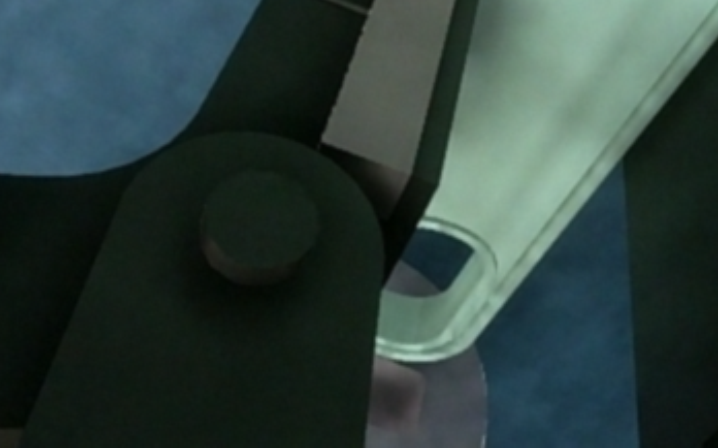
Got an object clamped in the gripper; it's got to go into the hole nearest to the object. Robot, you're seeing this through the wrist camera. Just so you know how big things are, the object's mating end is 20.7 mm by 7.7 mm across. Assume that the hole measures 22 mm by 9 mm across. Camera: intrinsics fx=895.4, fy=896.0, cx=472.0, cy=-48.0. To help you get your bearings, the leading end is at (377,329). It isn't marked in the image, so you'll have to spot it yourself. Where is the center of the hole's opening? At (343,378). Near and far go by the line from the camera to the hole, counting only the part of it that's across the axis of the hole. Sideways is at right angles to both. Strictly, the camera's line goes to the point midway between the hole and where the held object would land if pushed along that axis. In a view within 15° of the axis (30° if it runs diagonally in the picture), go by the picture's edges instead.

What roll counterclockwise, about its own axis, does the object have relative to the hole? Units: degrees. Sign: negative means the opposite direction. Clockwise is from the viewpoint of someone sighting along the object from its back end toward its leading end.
+1.0
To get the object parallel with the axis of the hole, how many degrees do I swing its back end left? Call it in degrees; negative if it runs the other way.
+0.8
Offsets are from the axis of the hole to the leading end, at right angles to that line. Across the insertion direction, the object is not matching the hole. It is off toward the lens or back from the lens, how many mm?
Back from the lens, 3.4 mm.
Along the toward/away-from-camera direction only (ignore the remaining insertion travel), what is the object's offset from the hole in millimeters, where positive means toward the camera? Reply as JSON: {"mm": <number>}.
{"mm": -3.4}
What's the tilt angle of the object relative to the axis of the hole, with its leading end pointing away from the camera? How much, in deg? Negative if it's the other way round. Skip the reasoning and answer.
+0.5
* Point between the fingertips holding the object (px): (567,49)
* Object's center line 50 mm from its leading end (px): (532,79)
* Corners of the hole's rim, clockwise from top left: (276,319), (427,374), (413,440), (252,382)
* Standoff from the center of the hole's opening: 8.3 mm
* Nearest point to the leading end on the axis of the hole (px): (361,347)
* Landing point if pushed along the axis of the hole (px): (359,359)
